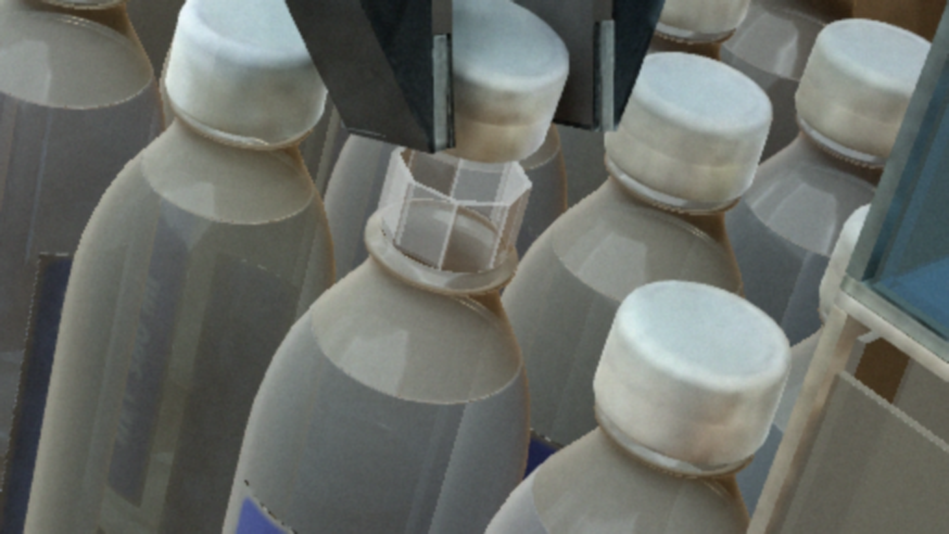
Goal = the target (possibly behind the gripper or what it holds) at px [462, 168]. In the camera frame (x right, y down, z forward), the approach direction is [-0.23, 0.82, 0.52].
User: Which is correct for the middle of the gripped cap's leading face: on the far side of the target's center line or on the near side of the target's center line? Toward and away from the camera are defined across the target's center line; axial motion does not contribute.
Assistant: far side

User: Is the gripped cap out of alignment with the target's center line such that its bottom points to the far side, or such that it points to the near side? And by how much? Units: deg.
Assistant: far side, 3.0°

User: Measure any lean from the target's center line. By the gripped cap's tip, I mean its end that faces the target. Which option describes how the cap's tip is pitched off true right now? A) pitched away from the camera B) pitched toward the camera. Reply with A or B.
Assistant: A

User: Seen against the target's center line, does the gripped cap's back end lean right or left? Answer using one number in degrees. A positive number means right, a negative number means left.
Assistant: +4.4

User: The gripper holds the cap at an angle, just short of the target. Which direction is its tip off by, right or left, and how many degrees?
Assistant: Left, 4.4 degrees

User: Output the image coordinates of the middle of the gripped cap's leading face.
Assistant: (462, 112)

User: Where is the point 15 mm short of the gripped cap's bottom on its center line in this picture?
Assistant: (486, 46)

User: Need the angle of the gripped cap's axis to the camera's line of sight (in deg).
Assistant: 59.1°

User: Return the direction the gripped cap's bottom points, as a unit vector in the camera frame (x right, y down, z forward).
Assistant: [-0.30, 0.77, 0.56]

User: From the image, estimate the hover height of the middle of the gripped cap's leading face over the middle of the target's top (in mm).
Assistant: 8.6 mm

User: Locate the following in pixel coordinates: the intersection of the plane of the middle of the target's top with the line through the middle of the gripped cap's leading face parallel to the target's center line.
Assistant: (452, 151)

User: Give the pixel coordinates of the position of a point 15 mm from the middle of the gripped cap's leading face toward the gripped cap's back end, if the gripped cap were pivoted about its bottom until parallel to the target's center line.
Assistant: (481, 42)

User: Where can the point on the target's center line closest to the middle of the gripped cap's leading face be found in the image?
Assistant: (473, 129)
